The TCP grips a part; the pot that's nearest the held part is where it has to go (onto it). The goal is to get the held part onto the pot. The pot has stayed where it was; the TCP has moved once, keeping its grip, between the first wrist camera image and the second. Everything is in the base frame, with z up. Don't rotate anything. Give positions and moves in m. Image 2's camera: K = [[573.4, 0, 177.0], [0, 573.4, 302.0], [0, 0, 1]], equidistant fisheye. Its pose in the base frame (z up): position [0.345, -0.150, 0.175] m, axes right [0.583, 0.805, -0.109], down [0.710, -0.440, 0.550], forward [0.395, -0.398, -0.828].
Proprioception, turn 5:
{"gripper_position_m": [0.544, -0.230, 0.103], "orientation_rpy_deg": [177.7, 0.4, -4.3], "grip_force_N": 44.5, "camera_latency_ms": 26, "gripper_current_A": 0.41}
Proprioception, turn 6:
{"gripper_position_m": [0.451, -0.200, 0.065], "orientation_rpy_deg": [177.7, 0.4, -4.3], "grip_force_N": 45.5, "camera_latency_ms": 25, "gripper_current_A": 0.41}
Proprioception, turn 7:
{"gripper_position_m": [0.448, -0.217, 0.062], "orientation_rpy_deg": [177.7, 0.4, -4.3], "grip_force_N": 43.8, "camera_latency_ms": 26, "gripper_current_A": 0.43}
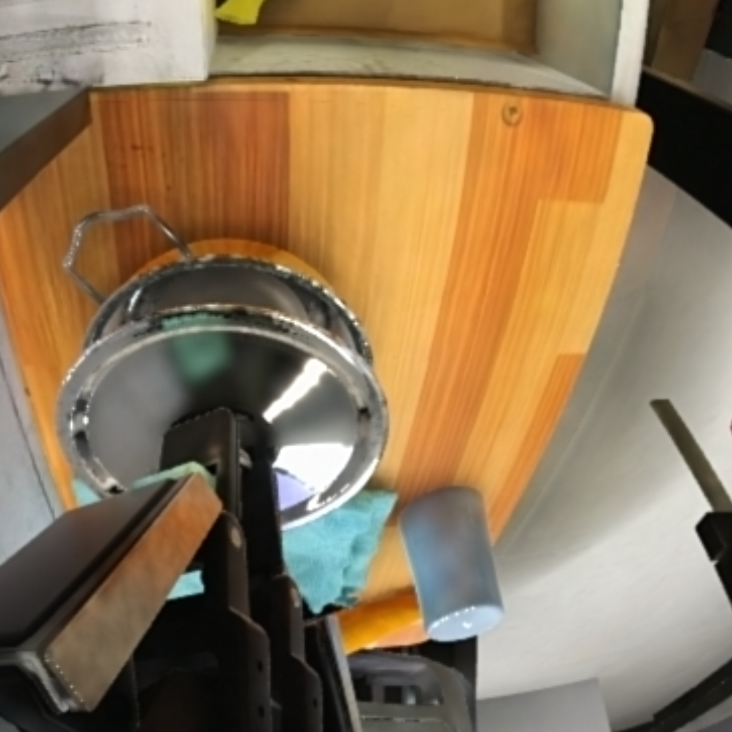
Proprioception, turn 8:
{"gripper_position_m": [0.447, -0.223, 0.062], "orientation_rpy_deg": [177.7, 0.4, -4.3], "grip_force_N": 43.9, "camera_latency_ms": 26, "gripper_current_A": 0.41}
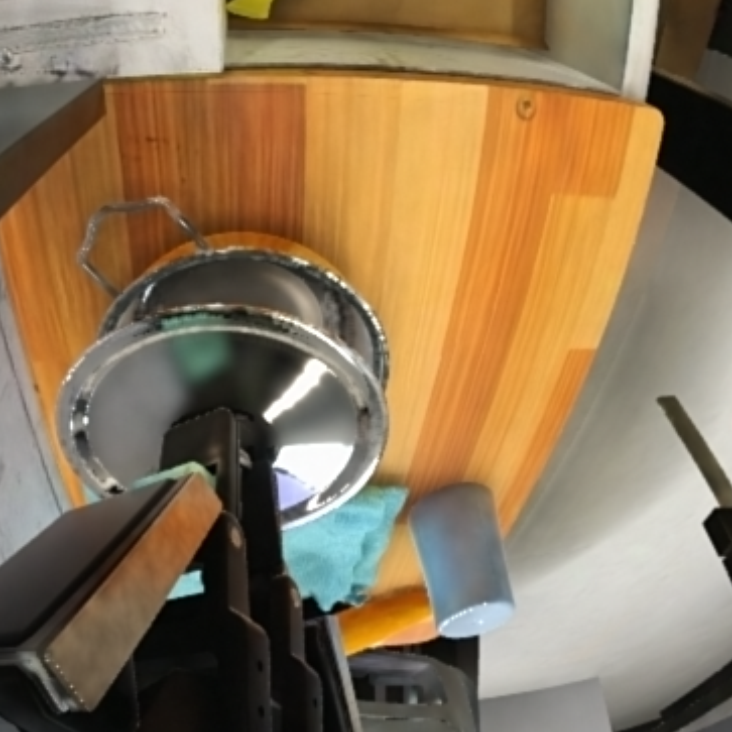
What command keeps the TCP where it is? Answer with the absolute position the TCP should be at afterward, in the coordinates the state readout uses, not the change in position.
[0.447, -0.223, 0.062]
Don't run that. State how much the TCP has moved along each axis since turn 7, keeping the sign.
[-0.001, -0.006, 0.000]
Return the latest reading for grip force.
43.9 N
